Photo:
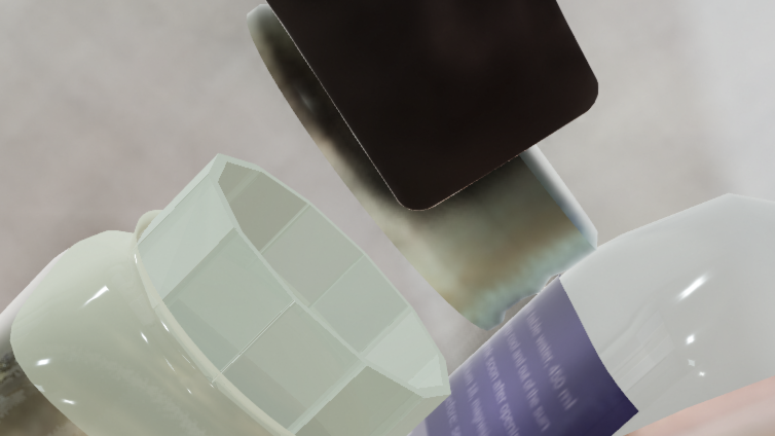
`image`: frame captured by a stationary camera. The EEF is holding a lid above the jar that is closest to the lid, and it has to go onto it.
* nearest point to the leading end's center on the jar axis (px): x=406, y=202

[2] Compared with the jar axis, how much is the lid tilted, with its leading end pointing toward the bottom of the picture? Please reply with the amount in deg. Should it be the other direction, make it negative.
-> -8

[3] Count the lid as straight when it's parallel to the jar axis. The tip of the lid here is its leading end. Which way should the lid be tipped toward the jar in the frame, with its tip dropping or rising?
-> dropping
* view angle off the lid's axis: 82°
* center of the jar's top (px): x=334, y=273

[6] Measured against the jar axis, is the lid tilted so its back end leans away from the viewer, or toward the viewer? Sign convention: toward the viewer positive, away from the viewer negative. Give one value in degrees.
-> -1
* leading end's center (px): x=373, y=172

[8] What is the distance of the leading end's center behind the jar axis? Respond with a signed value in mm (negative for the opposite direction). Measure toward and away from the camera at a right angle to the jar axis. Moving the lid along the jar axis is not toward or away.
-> -1.5
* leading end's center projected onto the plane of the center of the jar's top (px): x=301, y=244
